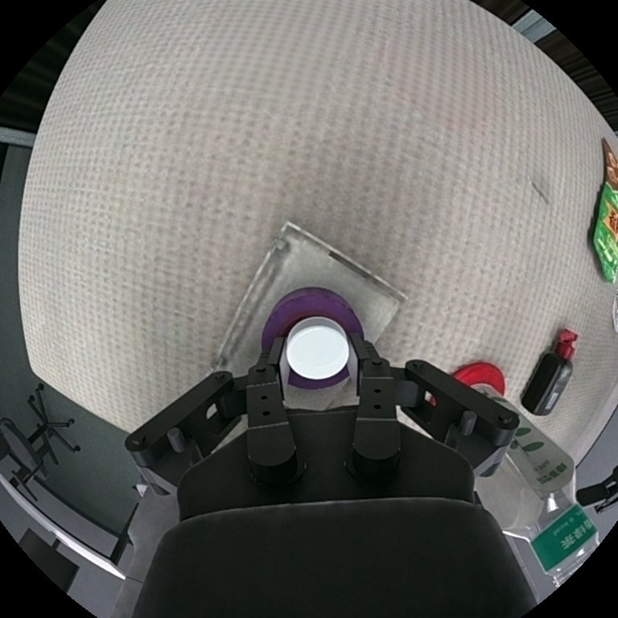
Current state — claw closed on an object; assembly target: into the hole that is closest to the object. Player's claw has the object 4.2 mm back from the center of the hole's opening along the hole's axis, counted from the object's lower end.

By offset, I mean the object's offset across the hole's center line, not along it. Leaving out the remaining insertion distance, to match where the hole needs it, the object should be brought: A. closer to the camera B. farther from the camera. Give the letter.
B
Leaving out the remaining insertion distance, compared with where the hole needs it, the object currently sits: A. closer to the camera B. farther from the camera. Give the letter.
A
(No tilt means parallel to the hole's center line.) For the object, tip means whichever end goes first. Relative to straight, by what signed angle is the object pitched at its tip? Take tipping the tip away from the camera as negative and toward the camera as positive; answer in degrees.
+6°
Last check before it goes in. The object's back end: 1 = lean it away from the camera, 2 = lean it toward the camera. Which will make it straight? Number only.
2
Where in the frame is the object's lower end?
(317, 343)
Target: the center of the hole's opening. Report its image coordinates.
(313, 346)
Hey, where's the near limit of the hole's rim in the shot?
(310, 315)
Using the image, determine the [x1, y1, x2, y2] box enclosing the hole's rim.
[280, 315, 346, 374]
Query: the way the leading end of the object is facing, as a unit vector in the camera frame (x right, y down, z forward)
[-0.01, -0.38, 0.92]
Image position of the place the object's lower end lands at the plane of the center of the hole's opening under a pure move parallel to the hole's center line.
(316, 341)
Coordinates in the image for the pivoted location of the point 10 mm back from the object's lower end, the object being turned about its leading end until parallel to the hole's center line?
(317, 350)
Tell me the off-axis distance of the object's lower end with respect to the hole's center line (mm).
4.4
